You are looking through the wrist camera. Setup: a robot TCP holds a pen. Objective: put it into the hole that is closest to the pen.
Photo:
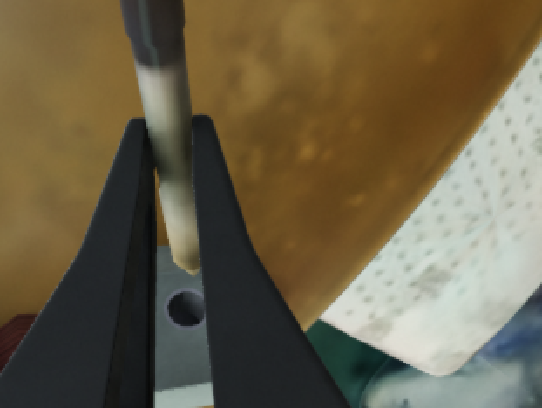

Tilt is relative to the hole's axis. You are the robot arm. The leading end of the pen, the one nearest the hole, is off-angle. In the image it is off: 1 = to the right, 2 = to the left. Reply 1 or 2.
1
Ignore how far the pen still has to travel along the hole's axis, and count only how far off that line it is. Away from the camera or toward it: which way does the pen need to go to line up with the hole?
toward
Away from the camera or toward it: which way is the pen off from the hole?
away
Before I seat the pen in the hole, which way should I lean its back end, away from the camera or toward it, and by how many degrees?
Toward the camera, by 2 degrees.
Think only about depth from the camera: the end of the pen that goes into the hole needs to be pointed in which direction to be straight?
Away from the camera
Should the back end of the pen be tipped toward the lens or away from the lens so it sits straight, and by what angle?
Toward the lens, 2°
